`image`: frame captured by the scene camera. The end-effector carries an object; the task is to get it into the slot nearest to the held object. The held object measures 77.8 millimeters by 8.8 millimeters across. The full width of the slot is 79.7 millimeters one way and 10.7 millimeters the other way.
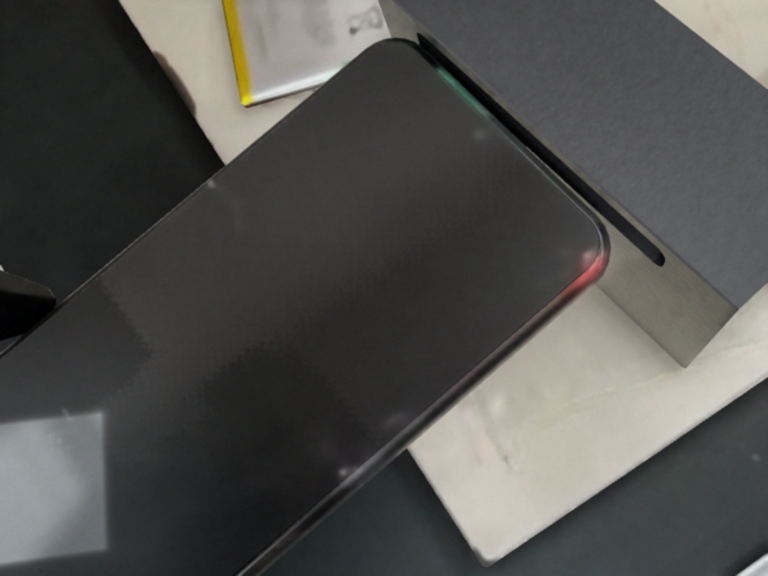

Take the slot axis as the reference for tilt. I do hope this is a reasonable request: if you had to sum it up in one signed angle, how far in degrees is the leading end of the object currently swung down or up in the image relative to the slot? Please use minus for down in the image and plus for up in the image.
-2°
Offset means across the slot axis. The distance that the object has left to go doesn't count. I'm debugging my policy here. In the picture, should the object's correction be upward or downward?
Downward
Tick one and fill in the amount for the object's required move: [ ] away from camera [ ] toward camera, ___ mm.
Away from camera, 1.9 mm
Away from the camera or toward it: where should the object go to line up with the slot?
Away from it
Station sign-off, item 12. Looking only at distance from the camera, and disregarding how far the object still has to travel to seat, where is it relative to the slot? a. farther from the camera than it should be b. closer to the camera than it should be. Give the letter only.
b
